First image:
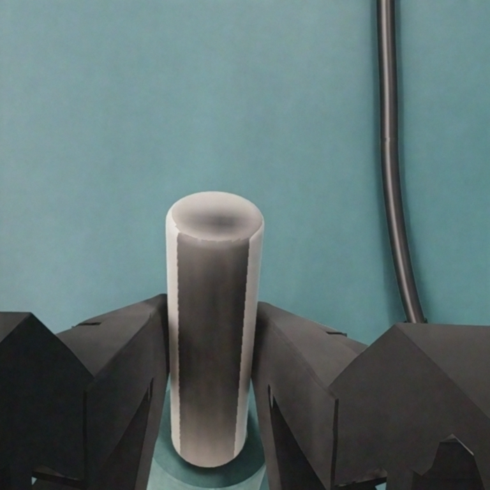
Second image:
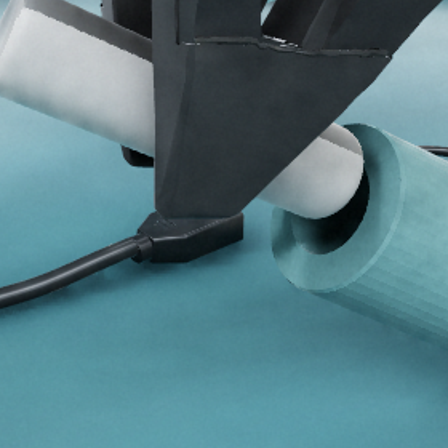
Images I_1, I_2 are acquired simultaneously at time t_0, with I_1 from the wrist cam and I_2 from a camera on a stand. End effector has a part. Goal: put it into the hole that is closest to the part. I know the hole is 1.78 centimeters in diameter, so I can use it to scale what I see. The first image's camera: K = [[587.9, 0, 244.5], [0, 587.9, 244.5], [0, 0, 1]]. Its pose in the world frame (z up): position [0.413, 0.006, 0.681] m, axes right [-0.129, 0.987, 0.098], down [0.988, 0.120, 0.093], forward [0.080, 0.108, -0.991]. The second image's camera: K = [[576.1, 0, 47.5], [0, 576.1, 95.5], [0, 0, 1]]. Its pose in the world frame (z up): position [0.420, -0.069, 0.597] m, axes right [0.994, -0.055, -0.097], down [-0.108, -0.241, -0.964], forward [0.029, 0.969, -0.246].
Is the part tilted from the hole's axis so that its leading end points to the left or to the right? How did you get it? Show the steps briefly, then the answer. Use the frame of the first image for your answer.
Leading end at (208, 438)
50 mm back along its center line: (216, 255)
If it were straight, that would be at (246, 259)
The difference has a component of 29.8 px to the left
At about 5.85 px/mm, that's 29.8 / 5.85 = 5.1 mm
Its rear end leans asin(5.1 / 50) = 6° that way, so its leading end points to the right
So: right
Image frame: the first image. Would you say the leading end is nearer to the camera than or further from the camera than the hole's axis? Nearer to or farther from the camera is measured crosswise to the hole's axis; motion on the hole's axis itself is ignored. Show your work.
The first image: leading end at (208, 438), hole at (209, 429)
The second image: leading end at (328, 174), hole at (327, 203)
Let g be the gap along the axis, d the offset away from the first image's camera, and s the offset to the right in the first image
s ≈ 0.3 mm
In the first image it looks -1.8 mm out along the axis: 0.6 g + 0.8 d = -1.8
In the second image it looks -4.4 mm across the axis (down is positive): 0.95 d - 0.31 s = -4.4
Solving: g = 3.0 mm, d = -4.5 mm
So: nearer
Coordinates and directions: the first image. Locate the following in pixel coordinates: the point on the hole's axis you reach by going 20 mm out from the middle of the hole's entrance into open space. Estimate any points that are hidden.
(221, 370)
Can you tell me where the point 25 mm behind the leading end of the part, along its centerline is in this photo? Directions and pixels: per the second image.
(201, 120)
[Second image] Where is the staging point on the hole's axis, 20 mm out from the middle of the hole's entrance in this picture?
(224, 157)
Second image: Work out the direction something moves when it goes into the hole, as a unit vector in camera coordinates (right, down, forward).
[0.90, 0.40, 0.15]
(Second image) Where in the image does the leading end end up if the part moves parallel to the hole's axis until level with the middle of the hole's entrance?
(342, 181)
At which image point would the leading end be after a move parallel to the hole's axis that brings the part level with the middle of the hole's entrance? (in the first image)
(206, 446)
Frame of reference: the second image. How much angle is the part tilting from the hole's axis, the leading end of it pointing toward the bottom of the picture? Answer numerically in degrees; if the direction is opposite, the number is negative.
-1
